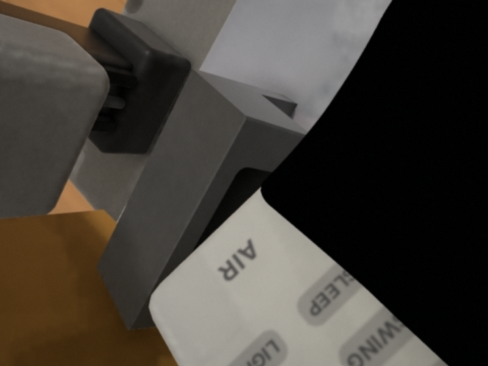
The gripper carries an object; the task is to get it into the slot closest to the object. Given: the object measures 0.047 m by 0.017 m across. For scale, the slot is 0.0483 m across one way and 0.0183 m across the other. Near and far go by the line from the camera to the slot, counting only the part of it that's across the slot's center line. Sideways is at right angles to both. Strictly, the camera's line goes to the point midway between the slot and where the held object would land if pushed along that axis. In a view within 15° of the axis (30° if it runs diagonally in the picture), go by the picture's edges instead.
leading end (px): [229, 239]
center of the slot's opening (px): [225, 231]
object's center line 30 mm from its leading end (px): [308, 337]
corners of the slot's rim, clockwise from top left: [241, 165], [281, 174], [213, 286], [171, 288]
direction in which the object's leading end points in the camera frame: [-0.54, -0.57, 0.62]
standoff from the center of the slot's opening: 25.5 mm
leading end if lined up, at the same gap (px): [270, 287]
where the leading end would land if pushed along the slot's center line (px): [181, 179]
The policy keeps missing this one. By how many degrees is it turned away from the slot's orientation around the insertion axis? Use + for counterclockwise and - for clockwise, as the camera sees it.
-25°
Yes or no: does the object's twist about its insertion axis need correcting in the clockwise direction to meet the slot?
No
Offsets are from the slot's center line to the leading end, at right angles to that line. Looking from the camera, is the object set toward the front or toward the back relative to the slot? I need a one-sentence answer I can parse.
It is set toward the front.
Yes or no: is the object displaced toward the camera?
Yes
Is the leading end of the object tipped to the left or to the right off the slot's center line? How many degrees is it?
0°
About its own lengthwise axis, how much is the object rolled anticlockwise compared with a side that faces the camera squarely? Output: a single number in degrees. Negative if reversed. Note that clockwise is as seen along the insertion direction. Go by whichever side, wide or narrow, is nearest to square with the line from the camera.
8
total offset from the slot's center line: 31.7 mm
